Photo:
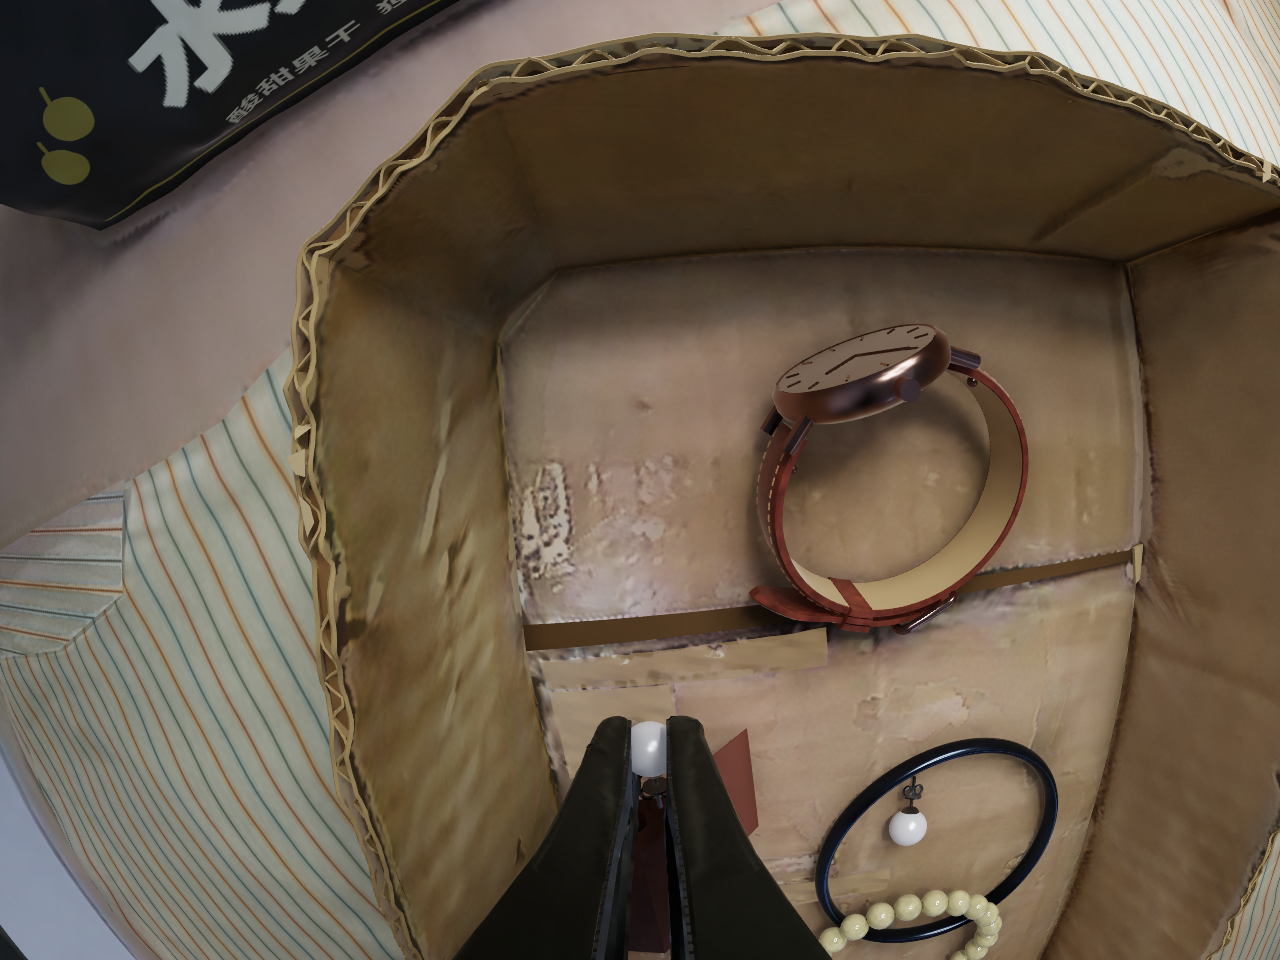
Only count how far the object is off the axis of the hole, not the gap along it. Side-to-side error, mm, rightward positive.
6.6 mm

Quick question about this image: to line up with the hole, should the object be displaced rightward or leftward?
It should be displaced leftward.

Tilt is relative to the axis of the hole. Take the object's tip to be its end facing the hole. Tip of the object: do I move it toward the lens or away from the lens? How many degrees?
Toward the lens, 6°

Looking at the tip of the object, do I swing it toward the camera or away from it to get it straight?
Toward

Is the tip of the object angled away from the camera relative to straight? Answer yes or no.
yes

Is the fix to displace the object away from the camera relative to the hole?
Yes
